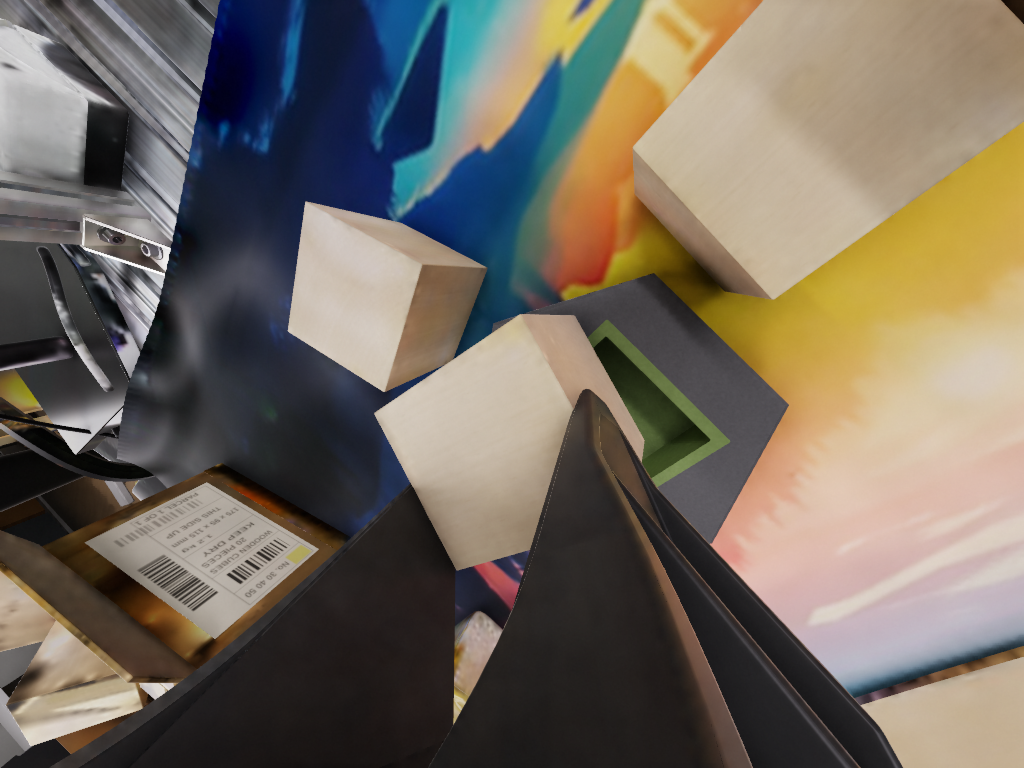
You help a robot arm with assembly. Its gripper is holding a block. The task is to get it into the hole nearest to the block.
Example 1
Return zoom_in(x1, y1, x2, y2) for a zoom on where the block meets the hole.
zoom_in(270, 160, 760, 650)
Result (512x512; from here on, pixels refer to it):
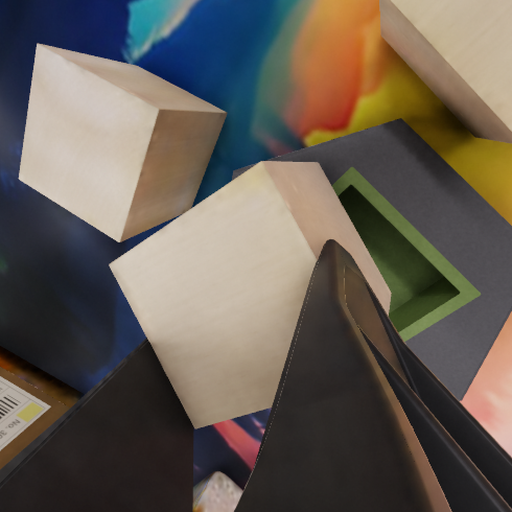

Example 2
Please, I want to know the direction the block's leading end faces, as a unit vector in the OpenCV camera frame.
[0.40, -0.18, 0.90]

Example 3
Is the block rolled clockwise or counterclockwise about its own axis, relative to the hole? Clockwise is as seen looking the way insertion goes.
clockwise

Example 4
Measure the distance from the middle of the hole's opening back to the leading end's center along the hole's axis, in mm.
5

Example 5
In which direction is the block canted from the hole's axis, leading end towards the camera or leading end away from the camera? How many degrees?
4° away

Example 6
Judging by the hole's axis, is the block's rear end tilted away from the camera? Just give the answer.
no

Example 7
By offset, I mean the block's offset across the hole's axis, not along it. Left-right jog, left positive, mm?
-25 mm

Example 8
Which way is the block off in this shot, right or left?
It's off to the left.

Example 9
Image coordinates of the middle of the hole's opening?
(345, 284)

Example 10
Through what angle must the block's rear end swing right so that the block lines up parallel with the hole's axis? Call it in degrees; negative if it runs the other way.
6

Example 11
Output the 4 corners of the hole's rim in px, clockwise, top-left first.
(251, 277), (351, 183), (461, 292), (340, 369)

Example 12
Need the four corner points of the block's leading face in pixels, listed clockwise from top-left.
(205, 232), (318, 161), (391, 293), (264, 342)

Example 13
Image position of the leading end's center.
(289, 259)

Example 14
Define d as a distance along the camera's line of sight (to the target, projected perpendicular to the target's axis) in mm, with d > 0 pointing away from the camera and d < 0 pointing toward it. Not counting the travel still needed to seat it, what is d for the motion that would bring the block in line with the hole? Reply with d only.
2

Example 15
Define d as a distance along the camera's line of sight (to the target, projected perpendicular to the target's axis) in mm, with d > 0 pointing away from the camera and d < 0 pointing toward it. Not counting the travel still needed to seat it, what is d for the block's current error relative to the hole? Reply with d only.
-2

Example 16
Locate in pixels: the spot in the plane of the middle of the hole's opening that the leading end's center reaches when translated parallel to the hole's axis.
(292, 255)

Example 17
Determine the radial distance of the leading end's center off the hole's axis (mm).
25

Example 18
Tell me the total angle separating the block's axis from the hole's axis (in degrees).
7
